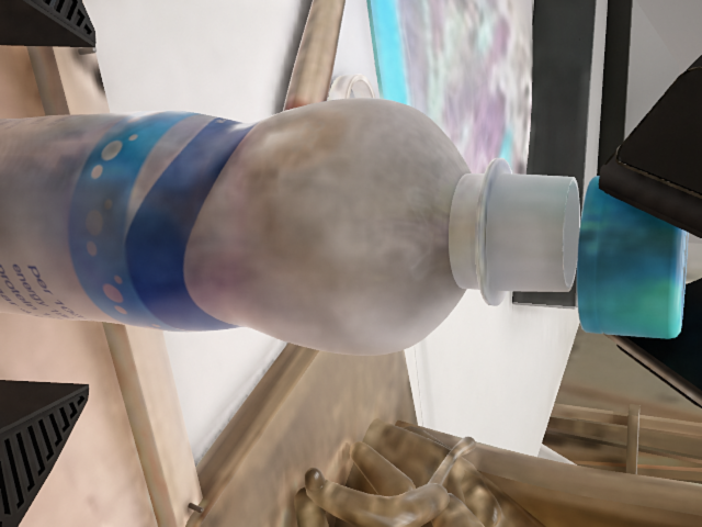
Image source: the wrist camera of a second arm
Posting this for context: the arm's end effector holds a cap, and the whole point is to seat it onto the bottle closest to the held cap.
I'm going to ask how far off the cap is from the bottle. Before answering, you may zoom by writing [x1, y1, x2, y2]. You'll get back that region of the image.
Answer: [402, 130, 702, 430]
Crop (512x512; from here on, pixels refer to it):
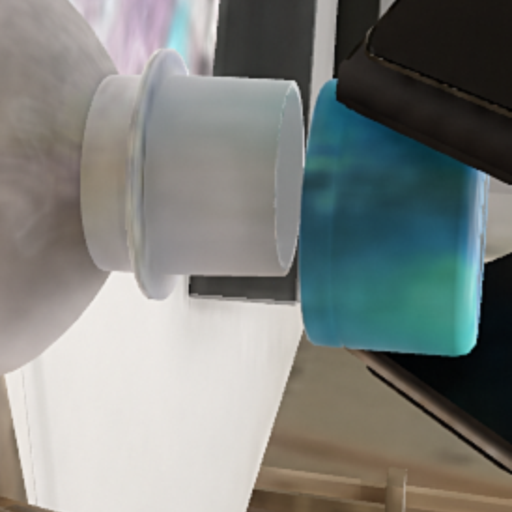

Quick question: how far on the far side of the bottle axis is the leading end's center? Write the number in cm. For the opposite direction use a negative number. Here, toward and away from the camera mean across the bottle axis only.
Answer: -1.09

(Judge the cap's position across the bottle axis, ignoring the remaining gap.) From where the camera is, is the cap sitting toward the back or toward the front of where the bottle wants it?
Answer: front

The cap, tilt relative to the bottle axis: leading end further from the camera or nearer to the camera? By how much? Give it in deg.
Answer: 1 deg further

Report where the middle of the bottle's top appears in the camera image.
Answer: [289, 178]

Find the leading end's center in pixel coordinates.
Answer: [321, 212]

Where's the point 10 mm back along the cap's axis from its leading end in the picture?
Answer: [414, 217]

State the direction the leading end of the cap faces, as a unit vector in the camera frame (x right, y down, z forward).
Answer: [-0.88, -0.06, 0.46]

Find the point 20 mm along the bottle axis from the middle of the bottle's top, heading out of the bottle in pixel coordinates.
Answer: [463, 184]

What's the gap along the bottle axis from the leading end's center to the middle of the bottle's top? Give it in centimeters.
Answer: 0.53 cm

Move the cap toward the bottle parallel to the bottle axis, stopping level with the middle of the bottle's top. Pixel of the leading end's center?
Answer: [274, 210]

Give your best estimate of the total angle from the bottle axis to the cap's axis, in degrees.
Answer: 1
